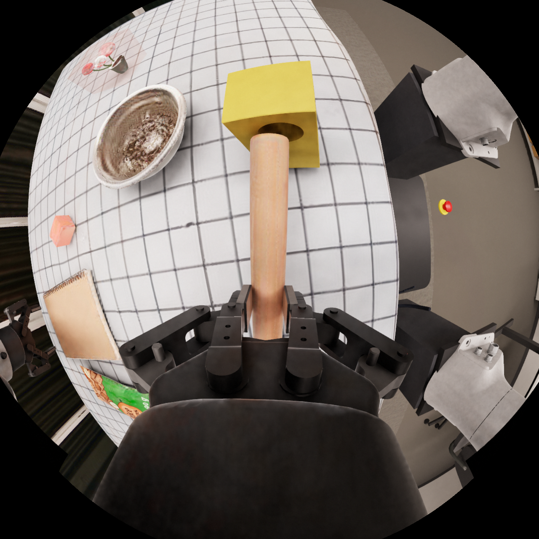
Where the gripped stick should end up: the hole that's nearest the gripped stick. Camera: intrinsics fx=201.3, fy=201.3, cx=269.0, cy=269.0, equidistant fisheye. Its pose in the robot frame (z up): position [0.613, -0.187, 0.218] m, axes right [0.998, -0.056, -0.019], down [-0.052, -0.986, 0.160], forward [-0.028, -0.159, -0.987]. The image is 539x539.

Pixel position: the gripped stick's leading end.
(269, 136)

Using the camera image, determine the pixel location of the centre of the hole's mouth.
(280, 133)

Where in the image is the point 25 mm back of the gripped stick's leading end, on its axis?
(269, 169)

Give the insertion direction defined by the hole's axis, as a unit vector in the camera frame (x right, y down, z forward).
[0.01, -0.99, -0.16]

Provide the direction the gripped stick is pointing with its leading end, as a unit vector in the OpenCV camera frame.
[0.01, -0.93, -0.36]

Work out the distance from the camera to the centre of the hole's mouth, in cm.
15.4 cm

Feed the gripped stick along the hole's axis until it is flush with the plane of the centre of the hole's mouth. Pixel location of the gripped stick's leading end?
(269, 132)

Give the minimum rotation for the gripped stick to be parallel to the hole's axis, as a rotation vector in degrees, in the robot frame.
[-12, 1, 0]

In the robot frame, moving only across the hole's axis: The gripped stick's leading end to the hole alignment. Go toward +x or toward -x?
+x

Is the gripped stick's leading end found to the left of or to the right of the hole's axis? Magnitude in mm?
7.8 mm left

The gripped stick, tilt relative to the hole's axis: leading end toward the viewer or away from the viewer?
toward

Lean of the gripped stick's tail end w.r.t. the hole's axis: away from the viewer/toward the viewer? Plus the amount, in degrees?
12° away

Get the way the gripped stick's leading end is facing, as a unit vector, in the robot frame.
[0.07, 0.98, 0.20]

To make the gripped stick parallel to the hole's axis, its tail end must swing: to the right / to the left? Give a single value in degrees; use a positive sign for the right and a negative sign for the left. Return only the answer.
0
